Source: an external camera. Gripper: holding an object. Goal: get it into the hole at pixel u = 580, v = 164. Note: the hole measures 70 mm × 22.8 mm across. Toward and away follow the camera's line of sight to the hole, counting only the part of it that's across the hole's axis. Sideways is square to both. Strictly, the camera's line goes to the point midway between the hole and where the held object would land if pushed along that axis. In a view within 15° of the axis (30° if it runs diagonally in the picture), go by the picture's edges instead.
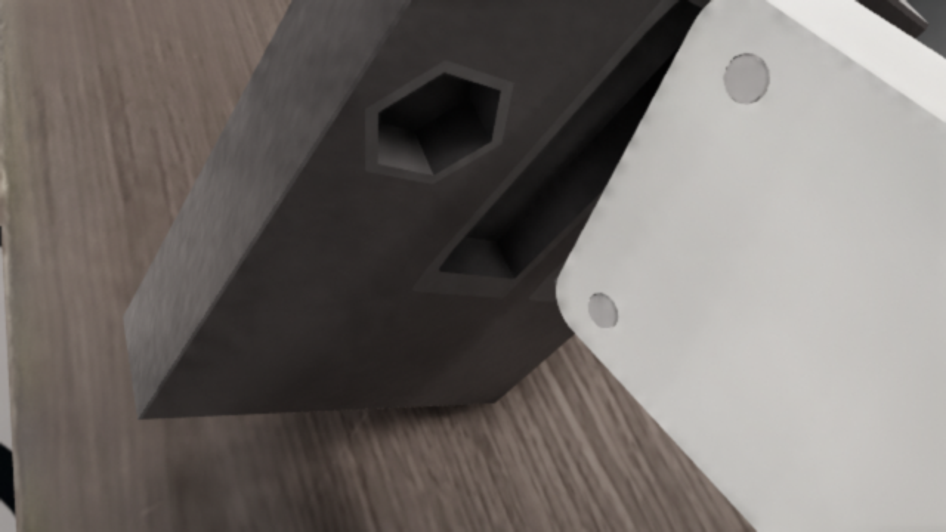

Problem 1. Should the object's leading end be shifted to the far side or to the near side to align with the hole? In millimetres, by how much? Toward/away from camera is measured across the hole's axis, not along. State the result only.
Far side, 3.7 mm
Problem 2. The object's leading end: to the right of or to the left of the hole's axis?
Right
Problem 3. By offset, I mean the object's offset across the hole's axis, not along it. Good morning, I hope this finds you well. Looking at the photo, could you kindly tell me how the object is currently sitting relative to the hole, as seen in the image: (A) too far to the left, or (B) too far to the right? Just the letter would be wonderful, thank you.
B
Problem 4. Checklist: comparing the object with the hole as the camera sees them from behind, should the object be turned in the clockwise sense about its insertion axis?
Yes
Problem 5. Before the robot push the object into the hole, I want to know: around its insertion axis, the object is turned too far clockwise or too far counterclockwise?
Too far counterclockwise
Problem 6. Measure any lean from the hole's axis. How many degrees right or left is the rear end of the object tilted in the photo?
15° right.
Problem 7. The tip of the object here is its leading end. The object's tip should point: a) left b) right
b
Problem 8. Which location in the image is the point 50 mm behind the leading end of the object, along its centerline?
(893, 360)
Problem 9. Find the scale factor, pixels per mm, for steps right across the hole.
5.4
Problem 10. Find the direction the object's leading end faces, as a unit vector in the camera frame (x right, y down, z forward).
[-0.60, -0.67, 0.44]
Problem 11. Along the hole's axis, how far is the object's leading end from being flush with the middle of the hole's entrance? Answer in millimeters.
8.3 mm
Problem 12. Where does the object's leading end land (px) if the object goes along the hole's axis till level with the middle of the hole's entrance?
(632, 119)
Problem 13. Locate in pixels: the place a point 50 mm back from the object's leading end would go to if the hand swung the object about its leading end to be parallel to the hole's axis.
(816, 406)
